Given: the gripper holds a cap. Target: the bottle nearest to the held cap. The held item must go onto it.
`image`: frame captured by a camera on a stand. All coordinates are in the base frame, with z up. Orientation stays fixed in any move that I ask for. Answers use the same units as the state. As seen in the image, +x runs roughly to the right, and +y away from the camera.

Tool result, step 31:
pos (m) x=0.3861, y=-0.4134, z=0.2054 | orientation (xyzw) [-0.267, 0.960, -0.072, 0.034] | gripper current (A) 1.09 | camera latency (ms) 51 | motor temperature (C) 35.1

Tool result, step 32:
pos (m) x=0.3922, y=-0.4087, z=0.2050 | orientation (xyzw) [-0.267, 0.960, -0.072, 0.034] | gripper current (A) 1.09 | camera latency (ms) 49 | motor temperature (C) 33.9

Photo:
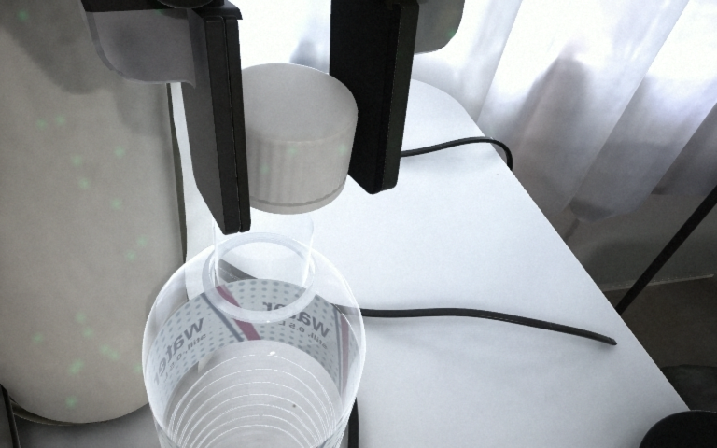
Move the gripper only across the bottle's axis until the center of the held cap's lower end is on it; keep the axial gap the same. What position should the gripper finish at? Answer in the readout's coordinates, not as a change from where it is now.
x=0.3895, y=-0.4144, z=0.2050
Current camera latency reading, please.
49 ms
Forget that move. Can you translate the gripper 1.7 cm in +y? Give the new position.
x=0.3922, y=-0.3917, z=0.2050
